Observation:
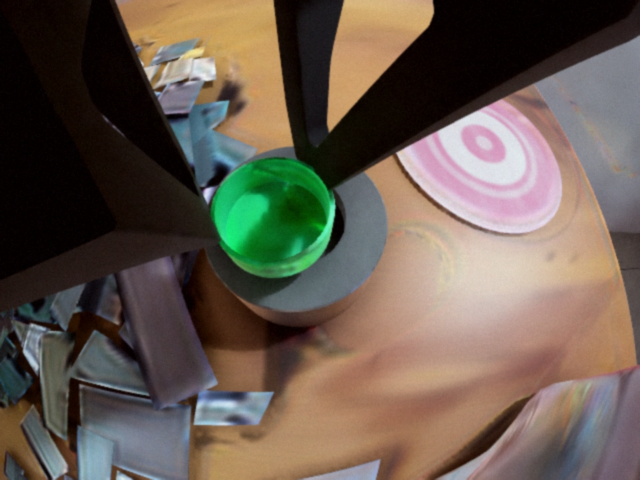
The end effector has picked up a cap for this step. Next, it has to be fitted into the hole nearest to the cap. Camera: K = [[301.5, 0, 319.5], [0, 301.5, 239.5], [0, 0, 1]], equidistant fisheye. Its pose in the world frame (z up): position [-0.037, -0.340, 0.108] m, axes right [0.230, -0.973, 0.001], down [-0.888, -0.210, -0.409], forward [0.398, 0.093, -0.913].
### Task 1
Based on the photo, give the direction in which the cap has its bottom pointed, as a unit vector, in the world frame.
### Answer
[0.00, 0.02, -1.00]
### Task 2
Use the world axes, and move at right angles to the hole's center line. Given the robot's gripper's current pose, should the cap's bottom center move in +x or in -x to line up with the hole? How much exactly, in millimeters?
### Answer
+x, 7.3 mm
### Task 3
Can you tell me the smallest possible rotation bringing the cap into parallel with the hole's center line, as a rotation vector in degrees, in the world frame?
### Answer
[-1, 0, 0]
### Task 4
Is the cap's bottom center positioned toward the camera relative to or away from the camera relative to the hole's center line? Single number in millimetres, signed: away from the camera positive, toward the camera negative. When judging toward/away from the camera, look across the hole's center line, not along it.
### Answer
-5.5
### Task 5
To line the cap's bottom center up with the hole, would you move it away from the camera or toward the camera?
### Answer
away
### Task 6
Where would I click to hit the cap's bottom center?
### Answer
(276, 226)
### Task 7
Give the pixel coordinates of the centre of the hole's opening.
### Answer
(293, 216)
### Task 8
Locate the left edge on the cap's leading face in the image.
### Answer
(223, 237)
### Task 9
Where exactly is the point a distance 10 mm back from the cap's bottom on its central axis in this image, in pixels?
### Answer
(271, 207)
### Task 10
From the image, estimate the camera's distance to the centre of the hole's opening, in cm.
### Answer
8.9 cm
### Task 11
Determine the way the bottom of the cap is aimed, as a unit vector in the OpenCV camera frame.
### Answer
[-0.02, 0.41, 0.91]
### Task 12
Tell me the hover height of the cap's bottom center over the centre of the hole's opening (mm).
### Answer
6.8 mm
